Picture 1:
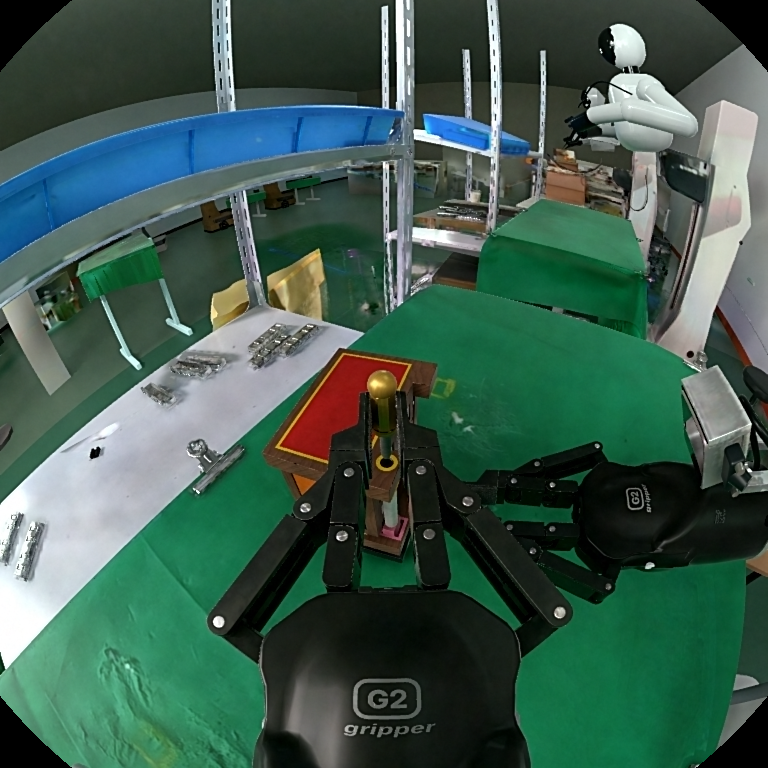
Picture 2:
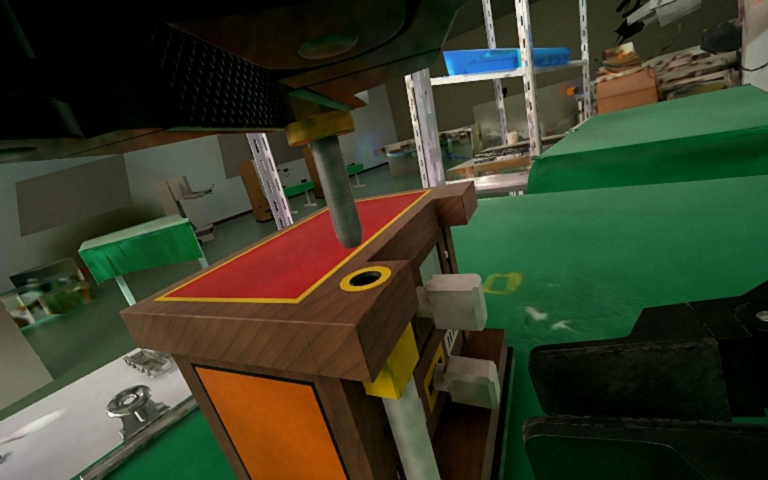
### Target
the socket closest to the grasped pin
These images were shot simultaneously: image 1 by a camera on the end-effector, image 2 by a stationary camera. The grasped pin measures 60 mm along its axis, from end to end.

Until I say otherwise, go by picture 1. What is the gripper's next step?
Move the grasped pin 3.2 mm away from the camera. Then slide it straight in.
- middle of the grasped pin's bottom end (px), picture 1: [386, 456]
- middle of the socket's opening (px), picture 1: [386, 462]
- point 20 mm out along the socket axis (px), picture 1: [385, 440]
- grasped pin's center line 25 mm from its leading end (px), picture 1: [384, 426]
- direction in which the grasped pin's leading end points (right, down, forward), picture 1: [0.04, 0.78, 0.63]
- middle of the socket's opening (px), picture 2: [365, 278]
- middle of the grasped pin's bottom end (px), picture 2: [353, 245]
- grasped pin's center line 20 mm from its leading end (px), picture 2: [328, 157]
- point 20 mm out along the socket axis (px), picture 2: [343, 199]
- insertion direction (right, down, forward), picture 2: [0.24, 0.93, 0.30]
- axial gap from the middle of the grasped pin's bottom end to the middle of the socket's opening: 9.8 mm
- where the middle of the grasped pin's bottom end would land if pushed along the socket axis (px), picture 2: [364, 283]
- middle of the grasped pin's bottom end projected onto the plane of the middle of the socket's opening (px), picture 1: [387, 466]
